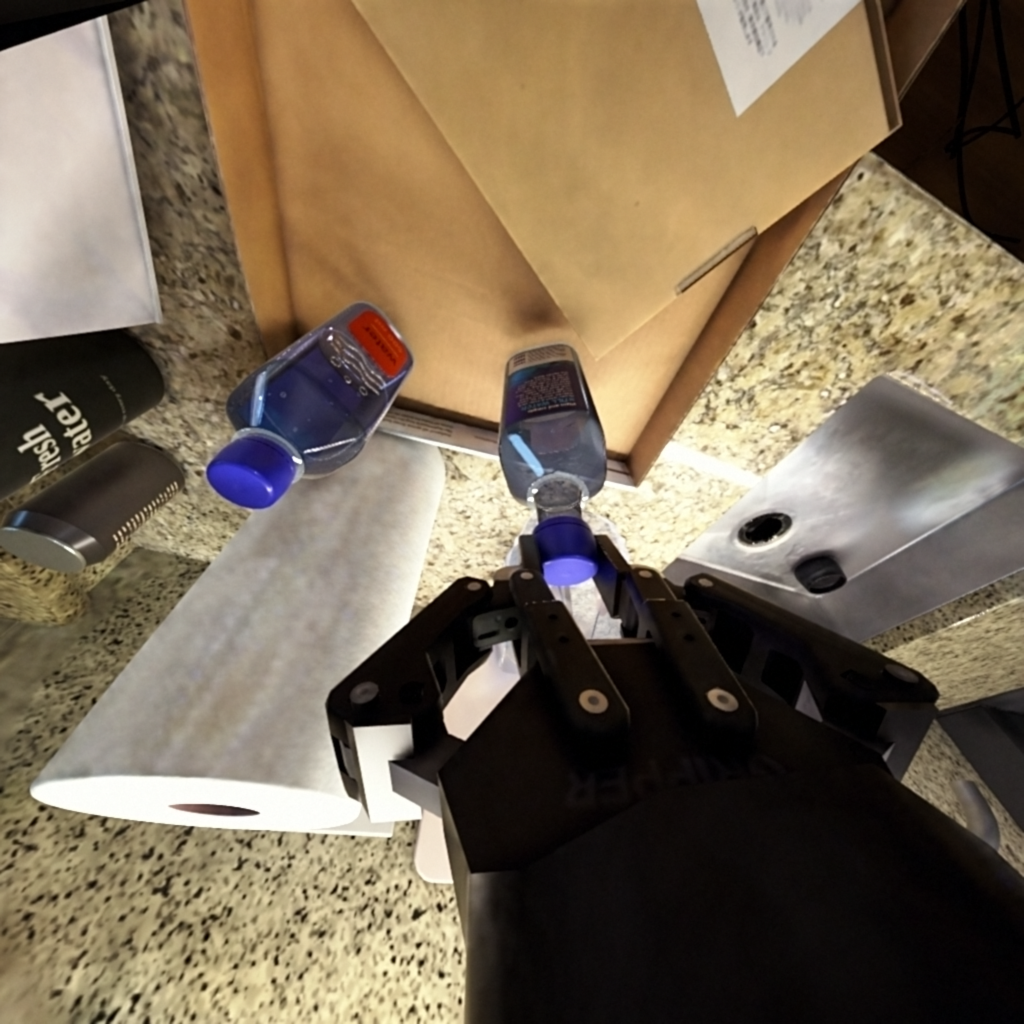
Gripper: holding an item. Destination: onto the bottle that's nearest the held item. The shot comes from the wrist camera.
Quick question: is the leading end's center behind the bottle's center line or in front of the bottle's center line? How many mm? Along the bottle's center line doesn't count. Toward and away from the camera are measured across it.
0 mm
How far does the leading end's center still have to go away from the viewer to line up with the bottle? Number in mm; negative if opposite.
0
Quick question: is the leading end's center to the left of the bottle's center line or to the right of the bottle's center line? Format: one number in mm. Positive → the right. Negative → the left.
0
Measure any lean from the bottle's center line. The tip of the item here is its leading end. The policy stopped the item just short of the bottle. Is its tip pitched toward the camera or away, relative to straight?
Its tip is pitched toward the camera.
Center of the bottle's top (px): [560, 523]
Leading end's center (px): [561, 533]
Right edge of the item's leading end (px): [591, 529]
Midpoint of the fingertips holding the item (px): [561, 552]
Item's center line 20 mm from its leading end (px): [565, 569]
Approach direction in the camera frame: [0.02, -0.68, 0.73]
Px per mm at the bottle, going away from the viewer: 1.4
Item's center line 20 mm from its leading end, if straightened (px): [564, 566]
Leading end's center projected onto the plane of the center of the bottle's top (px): [559, 523]
